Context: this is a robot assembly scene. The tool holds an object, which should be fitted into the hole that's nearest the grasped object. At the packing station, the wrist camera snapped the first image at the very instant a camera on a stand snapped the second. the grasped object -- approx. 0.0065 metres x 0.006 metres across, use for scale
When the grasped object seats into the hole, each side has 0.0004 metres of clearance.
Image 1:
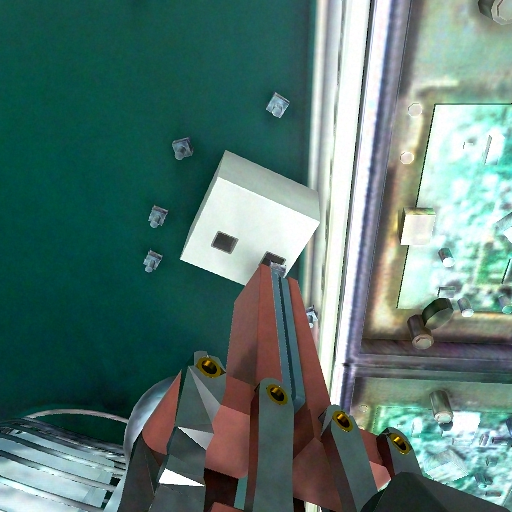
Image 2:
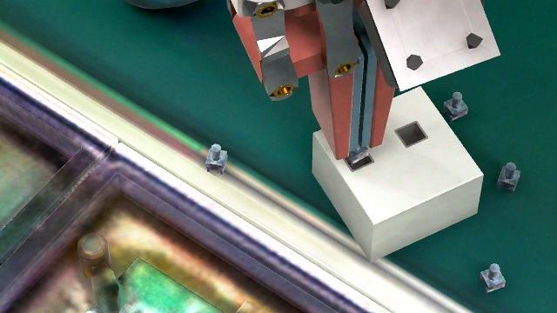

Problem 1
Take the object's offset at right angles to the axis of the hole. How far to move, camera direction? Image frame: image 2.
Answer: 1.5 mm away from the camera.
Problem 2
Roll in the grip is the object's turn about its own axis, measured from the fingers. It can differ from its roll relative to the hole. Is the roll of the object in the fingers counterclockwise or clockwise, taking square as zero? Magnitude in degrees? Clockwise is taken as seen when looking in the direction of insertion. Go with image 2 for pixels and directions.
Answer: counterclockwise, 11°
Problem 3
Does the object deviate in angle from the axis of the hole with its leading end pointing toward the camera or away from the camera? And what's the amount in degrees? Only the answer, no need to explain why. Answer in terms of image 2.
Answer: toward, 2°
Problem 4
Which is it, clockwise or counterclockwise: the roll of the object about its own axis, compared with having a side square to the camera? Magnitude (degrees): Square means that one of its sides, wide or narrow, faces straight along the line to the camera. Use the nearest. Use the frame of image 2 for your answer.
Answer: counterclockwise, 34°
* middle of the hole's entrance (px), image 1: (272, 262)
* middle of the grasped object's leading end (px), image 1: (275, 267)
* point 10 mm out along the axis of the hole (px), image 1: (271, 278)
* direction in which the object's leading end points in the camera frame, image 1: [0.08, -0.62, 0.78]
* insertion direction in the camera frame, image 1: [0.07, -0.58, 0.81]
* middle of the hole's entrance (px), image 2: (357, 158)
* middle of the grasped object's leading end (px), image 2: (355, 156)
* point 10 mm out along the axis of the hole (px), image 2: (358, 140)
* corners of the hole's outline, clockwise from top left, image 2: (342, 154), (362, 146), (372, 161), (352, 170)
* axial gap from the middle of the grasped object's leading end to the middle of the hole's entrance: 3.3 mm
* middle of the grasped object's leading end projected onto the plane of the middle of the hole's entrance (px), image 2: (355, 161)
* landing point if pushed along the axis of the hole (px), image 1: (276, 262)
